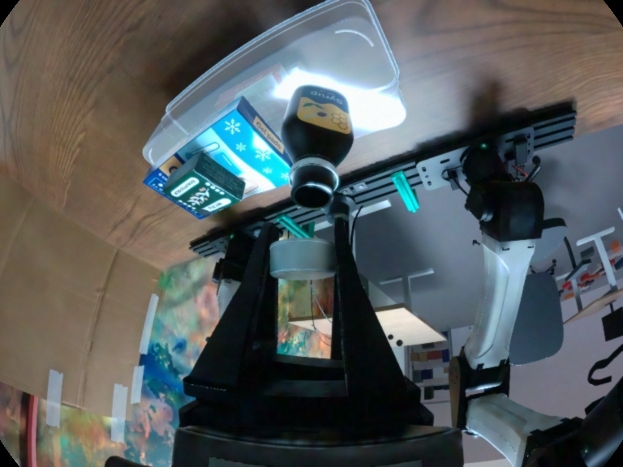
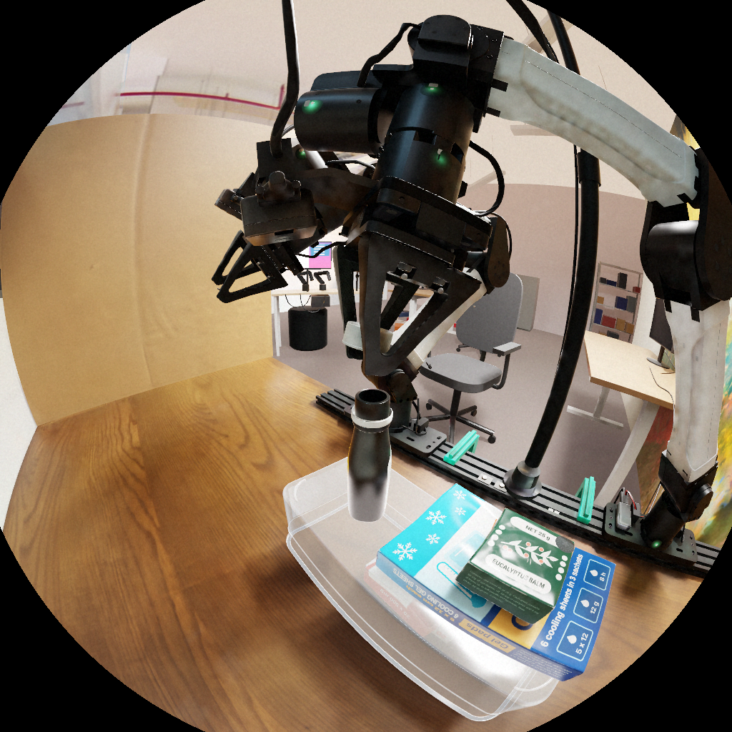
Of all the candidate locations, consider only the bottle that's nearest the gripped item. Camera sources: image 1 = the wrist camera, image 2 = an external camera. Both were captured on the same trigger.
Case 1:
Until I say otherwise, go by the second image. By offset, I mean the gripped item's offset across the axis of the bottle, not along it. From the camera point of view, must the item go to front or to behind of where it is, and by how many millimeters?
To behind, 4 mm
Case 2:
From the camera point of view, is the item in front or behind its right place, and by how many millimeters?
In front, 4 mm
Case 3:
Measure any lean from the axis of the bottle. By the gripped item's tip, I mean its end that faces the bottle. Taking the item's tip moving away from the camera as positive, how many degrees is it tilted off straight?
-8°
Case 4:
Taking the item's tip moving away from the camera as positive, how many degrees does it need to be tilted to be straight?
8°
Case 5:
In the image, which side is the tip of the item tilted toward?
Left
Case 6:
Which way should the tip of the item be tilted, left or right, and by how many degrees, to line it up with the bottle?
Right, 12 degrees
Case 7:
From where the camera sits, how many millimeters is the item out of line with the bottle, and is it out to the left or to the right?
6 mm, to the left
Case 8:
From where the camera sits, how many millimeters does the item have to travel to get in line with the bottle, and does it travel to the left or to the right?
6 mm, to the right
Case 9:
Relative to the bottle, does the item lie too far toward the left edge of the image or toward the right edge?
It lies too far toward the left edge.
